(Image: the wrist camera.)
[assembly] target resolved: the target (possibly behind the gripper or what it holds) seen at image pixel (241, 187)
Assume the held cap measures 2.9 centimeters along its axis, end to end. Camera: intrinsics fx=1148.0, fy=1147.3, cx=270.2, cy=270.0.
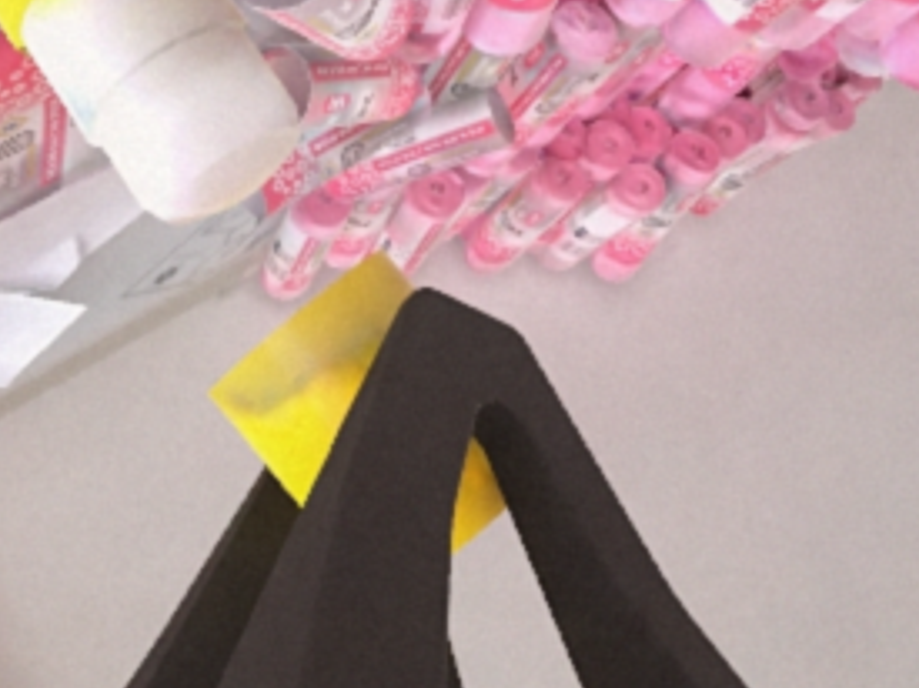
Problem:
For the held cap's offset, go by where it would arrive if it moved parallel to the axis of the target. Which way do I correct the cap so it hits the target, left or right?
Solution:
right
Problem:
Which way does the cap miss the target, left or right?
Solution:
left
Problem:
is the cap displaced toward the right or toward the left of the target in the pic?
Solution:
toward the left
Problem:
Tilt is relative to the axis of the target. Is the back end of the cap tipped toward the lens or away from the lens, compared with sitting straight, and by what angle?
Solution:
Away from the lens, 6°
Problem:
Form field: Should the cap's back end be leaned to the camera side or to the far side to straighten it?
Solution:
The back end should be leaned 6° to the camera side.
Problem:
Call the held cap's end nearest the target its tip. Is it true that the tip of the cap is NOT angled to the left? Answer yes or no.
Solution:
no
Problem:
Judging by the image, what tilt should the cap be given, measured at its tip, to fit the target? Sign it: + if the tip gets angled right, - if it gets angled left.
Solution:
5°
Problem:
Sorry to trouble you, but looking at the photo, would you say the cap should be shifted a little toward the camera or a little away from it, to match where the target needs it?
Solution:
toward
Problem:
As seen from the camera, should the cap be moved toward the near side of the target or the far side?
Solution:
near
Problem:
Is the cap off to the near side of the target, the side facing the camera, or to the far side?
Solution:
far
